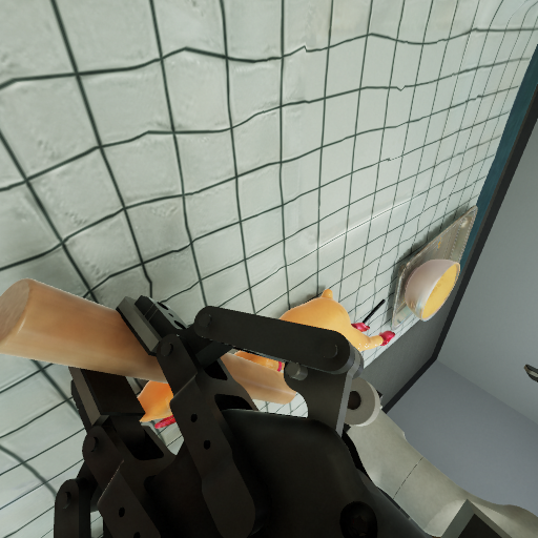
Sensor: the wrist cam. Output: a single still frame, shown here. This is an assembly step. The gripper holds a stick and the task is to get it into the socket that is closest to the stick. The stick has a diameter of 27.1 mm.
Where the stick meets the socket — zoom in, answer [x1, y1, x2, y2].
[180, 260, 410, 490]
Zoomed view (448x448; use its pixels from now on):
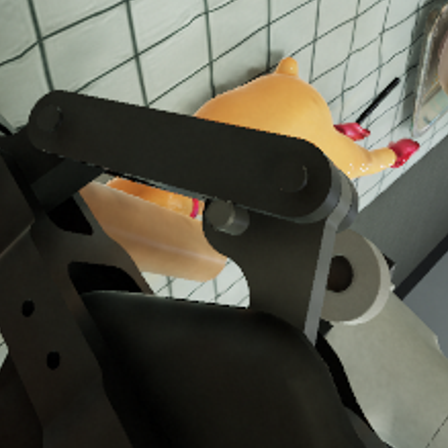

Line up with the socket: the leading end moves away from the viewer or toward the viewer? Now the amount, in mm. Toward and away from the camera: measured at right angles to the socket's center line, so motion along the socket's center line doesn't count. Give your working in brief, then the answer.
Leading end at (203, 252), socket at (334, 272)
Gap along the axis ≈ 241.8 mm
Pushed straight in, it lands at (340, 290)
Its miss has a component of 8.4 px toward the viewer
Scale that way ≈ 1.27 px/mm
Offset = 8.4 / 1.27 = 6.6 mm
So: 6.6 mm away

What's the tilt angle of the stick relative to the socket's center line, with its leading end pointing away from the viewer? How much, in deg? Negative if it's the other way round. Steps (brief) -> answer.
If it were straight, the stick would be seen about 28° from end-on
It's seen about 25° from end-on
Its rear end leans 28 - 25 = 3° toward the viewer, so its leading end points away from the viewer
So: 3

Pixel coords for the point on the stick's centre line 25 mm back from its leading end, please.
(180, 246)

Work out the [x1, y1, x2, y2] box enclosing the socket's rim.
[316, 253, 353, 292]

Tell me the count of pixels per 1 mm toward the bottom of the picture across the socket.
1.3

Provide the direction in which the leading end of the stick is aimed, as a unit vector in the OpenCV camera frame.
[0.45, 0.42, 0.78]

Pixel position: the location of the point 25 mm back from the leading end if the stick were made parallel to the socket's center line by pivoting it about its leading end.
(178, 245)

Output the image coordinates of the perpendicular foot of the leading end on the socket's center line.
(198, 225)
